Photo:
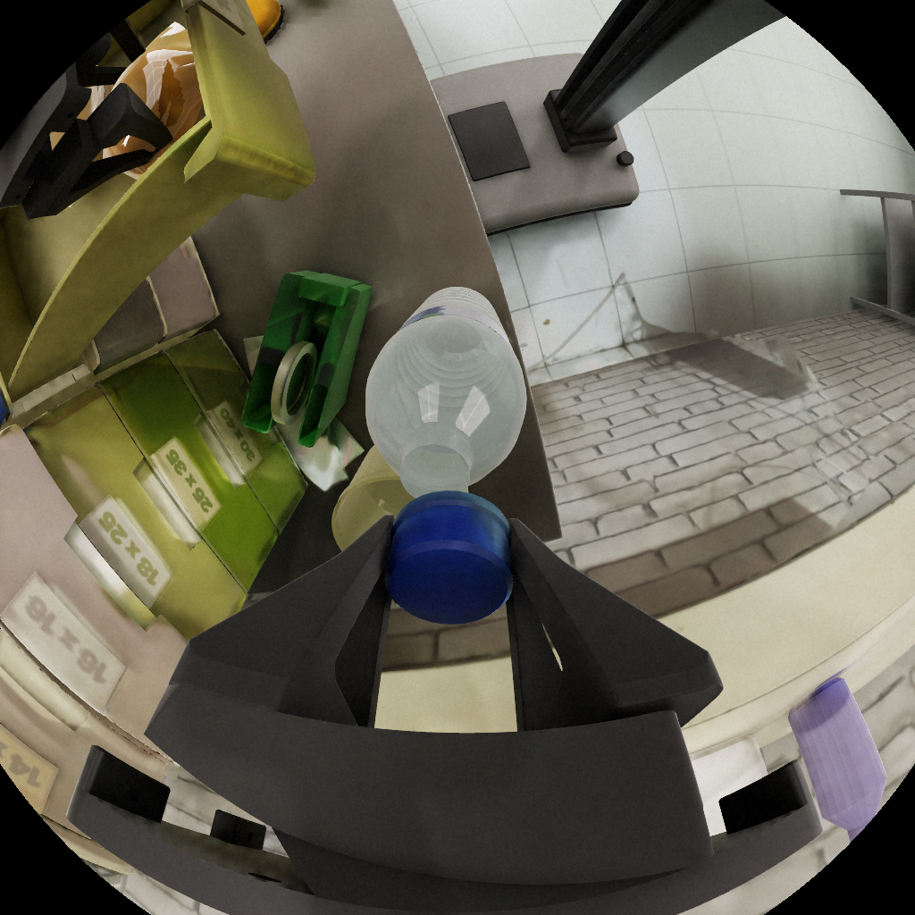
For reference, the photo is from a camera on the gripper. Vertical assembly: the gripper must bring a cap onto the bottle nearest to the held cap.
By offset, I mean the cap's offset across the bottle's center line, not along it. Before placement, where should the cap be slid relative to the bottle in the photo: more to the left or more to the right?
It should be slid more to the left.
